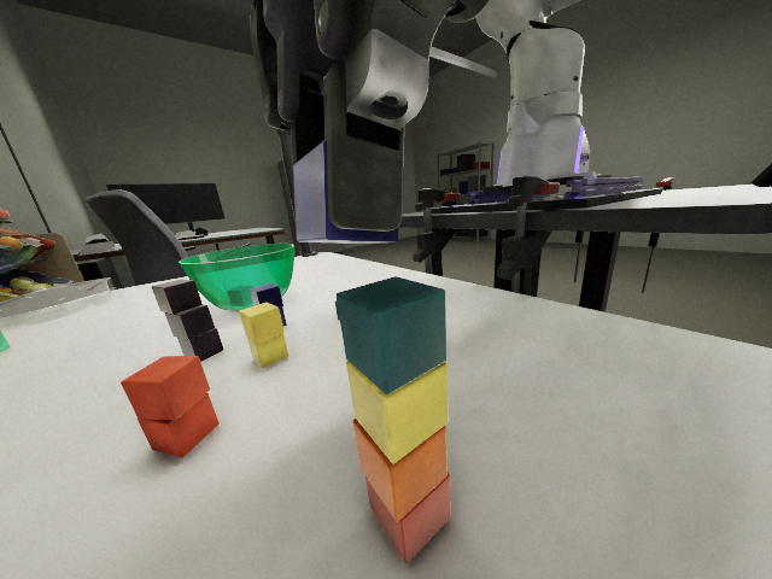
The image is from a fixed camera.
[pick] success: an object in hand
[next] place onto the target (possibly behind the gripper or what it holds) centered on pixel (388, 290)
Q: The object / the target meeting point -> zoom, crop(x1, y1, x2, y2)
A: crop(250, 200, 500, 450)
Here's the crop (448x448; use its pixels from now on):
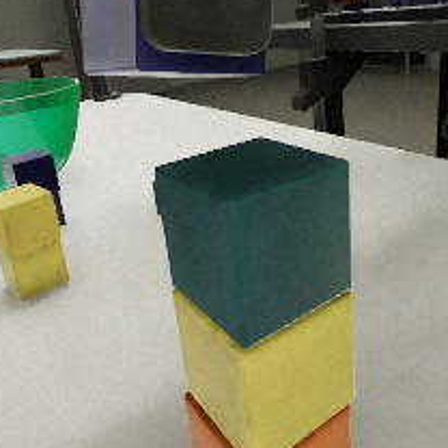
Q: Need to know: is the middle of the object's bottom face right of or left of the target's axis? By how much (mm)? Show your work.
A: Lower end at (172,75), target at (247,162)
Gap along the axis ≈ 15.1 mm
Pushed straight on, it lands at (182,151)
Its miss has a component of 63.0 px left
Scale that way ≈ 5.32 px/mm
Offset = 63.0 / 5.32 = 11.8 mm
=> 11.8 mm left
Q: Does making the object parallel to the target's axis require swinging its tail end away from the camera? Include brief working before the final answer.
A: If it were straight, the object would be seen about 83° from end-on
It's seen about 92° from end-on
Its tail end leans 92 - 83 = 9° away from the camera, so its lower end points towards the camera
=> No
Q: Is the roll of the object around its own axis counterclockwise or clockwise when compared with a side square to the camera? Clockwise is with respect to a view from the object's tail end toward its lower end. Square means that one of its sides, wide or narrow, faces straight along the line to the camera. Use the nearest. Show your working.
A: Across its lower end, its midline runs from (107,73) to (227,76)
Square to the camera, that would run from (102,74) to (239,76)
So it's rolled about 29° counterclockwise
=> Counterclockwise
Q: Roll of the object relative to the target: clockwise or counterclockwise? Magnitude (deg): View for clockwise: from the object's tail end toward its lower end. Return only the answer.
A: 2 degrees counterclockwise
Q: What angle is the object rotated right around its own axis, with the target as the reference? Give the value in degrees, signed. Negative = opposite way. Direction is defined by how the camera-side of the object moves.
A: 2
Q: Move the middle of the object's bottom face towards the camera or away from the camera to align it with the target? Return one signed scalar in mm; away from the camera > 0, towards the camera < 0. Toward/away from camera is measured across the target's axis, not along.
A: -11.5
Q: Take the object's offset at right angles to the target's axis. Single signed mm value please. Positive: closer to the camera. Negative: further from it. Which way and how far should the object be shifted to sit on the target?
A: 11.5
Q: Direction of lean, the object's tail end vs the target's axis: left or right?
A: Right
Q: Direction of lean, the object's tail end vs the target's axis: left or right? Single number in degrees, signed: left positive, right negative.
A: -6
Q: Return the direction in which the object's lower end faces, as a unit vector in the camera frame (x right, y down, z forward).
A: [-0.01, 0.99, 0.15]
